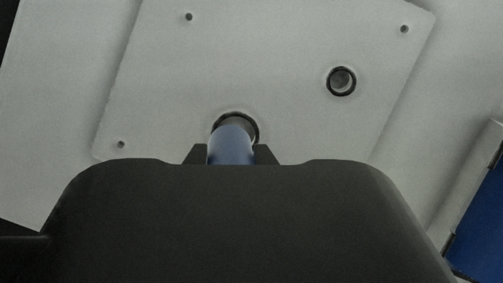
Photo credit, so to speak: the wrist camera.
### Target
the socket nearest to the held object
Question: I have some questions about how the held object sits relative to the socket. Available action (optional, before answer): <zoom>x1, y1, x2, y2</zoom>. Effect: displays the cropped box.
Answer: <zoom>180, 80, 300, 200</zoom>
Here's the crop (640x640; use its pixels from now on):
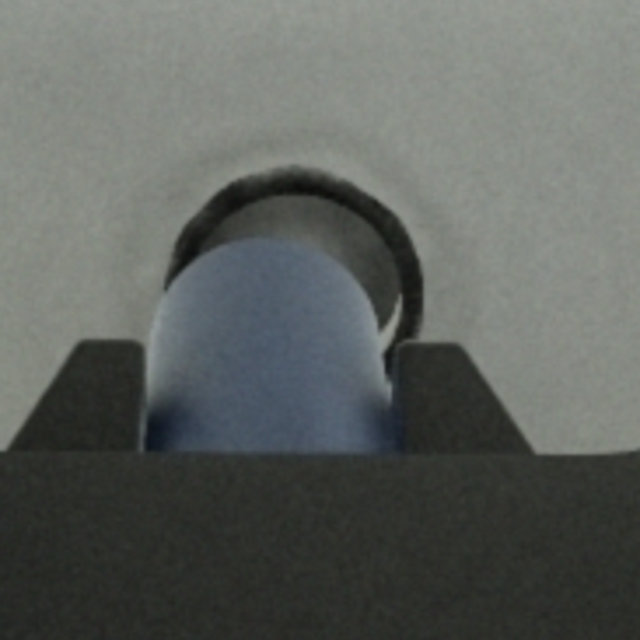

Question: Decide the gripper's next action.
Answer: Tilt the held object's back end 3.4 degrees left, pivoting on its leading end. Shift the held object 0.001 m right and 0.006 m down in the image. Then guide it straight in.
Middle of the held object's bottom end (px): (265, 345)
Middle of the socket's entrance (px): (295, 297)
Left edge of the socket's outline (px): (188, 297)
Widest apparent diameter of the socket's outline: 212 px
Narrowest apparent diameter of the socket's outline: 203 px
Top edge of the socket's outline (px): (294, 193)
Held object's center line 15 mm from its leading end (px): (267, 413)
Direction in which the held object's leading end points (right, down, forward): [-0.05, -0.28, 0.96]
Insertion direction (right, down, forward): [0.01, -0.28, 0.96]
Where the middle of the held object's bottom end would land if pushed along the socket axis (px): (286, 223)
